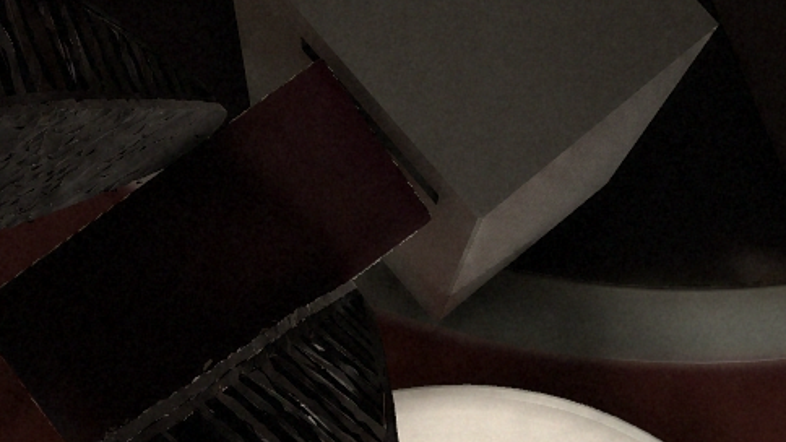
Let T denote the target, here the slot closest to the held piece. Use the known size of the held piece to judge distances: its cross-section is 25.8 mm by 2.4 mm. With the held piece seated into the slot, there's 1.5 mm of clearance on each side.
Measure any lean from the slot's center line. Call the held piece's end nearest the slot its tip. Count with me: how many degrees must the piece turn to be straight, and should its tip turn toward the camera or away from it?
4 degrees, toward the camera.

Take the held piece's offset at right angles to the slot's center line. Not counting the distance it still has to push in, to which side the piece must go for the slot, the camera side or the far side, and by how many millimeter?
To the far side, 5.4 mm.

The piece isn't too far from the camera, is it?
No, it isn't.

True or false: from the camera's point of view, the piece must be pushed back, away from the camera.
True

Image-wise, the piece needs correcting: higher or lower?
Higher

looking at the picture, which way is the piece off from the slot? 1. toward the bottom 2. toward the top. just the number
1

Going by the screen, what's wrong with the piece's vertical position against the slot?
It's low

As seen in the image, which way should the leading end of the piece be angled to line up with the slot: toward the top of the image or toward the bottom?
top

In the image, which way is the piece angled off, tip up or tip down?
Tip down
